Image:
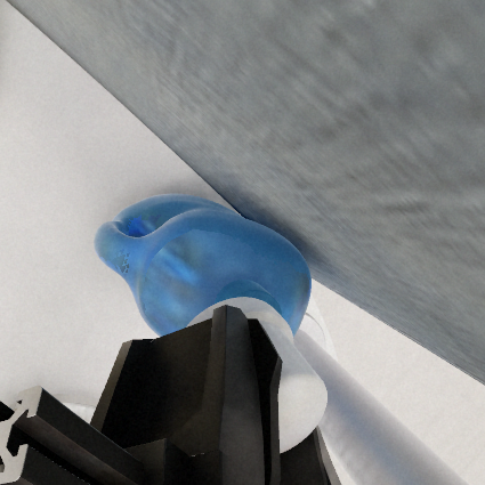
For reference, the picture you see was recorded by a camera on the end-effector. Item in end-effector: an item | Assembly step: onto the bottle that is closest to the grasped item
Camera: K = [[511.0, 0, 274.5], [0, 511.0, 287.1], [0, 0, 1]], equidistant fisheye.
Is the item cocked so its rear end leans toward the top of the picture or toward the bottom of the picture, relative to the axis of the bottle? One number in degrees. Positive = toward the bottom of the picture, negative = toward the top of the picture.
16
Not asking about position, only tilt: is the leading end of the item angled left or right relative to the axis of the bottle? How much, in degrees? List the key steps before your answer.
Leading end at (229, 348)
20 mm back along its center line: (274, 408)
If it were straight, that would be at (251, 387)
The difference has a component of 24.2 px right
At about 5.4 px/mm, that's 24.2 / 5.4 = 4.5 mm
Its rear end leans asin(4.5 / 20) = 13° that way, so its leading end points left
=> Left, 13 degrees
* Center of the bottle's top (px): (252, 320)
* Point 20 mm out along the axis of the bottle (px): (275, 348)
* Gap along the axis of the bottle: 17.1 mm
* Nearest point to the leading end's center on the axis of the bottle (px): (271, 343)
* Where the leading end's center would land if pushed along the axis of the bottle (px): (215, 324)
